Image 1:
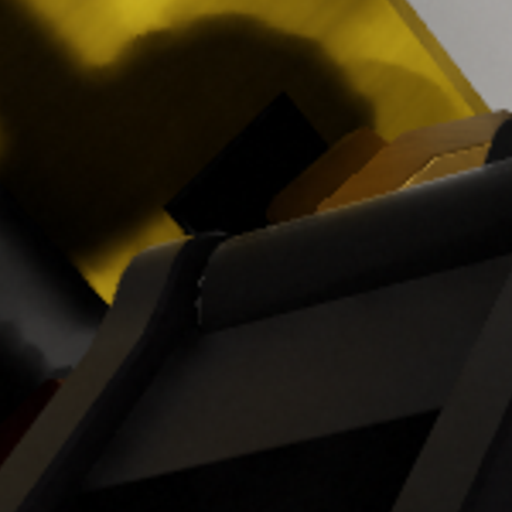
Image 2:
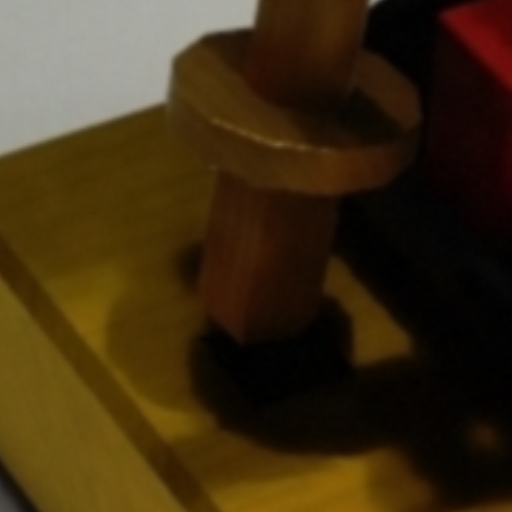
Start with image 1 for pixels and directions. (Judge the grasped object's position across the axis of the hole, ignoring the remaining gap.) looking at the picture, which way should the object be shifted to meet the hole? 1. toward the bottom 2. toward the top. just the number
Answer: 1
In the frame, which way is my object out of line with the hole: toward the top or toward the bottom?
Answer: top
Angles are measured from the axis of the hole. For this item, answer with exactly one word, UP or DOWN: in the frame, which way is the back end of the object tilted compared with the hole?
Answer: DOWN
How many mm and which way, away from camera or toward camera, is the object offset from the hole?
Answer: 2.3 mm away from the camera.
